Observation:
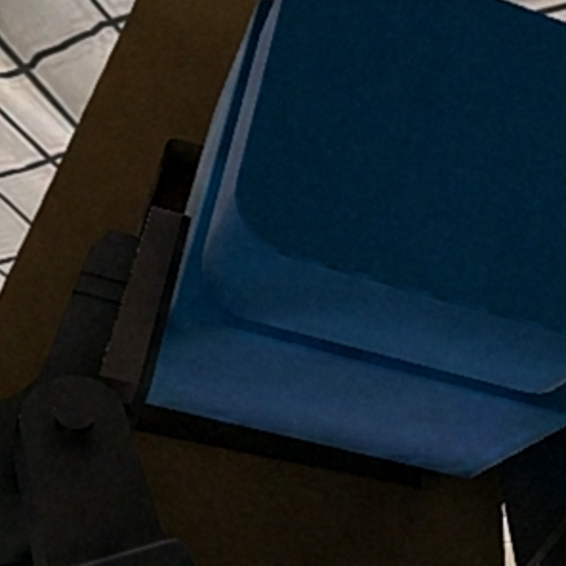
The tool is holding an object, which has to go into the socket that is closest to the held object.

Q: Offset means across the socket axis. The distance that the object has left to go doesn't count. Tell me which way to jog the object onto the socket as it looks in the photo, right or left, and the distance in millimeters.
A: Left, 7.0 millimeters
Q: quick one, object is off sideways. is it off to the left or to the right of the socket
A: to the right
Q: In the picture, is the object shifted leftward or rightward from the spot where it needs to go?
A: It's shifted rightward.
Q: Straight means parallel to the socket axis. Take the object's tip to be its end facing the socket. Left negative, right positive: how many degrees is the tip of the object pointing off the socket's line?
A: -6°
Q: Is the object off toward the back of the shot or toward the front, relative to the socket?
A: Toward the front
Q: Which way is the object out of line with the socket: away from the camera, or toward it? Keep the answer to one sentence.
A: It is out of line toward the camera.
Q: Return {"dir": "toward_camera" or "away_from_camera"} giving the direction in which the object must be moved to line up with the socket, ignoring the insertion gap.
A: {"dir": "away_from_camera"}
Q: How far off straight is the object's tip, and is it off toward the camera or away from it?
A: 5°, away from the camera
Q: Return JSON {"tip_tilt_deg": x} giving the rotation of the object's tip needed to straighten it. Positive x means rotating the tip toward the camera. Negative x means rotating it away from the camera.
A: {"tip_tilt_deg": 5}
